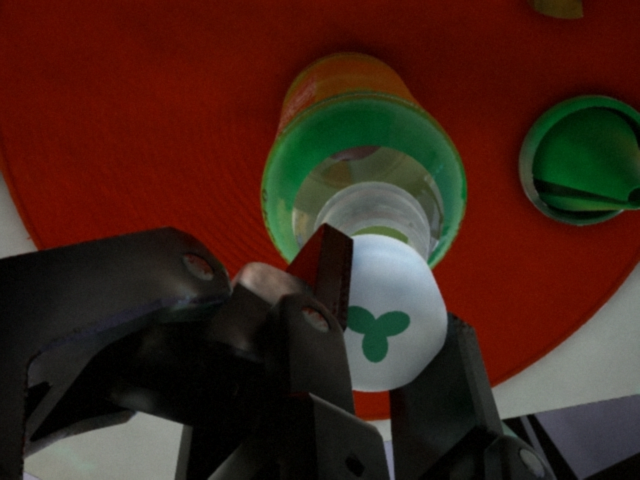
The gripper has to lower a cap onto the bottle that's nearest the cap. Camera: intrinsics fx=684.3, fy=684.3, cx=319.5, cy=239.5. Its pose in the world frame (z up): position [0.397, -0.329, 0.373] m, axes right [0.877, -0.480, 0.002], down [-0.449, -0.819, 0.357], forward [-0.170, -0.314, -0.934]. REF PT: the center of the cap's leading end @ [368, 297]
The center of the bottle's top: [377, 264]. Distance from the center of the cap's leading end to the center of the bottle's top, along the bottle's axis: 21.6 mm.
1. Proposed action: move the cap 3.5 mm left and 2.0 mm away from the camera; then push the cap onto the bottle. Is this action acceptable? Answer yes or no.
No. That move goes the wrong way. Move the cap 3.5 mm right and 2.0 mm away from the camera. Then slide it straight on.

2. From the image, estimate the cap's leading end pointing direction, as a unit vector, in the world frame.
[-0.02, -0.03, -1.00]

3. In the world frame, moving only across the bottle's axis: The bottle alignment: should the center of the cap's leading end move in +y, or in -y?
-y

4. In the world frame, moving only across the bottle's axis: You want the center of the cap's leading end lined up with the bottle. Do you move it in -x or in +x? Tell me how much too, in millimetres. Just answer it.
+x, 2.7 mm

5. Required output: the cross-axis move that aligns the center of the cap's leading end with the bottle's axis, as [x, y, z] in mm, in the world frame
[2.7, -3.0, 0.0]

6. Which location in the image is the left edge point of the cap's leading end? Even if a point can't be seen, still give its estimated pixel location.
[301, 309]

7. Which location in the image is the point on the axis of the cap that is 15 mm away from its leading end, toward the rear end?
[373, 326]

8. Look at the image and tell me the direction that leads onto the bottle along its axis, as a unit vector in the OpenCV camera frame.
[0.00, -0.36, 0.93]

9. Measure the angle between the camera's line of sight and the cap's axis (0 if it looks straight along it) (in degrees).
24 deg

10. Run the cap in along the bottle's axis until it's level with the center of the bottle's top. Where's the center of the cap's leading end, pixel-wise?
[362, 260]

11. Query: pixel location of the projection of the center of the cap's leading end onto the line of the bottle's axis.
[384, 302]
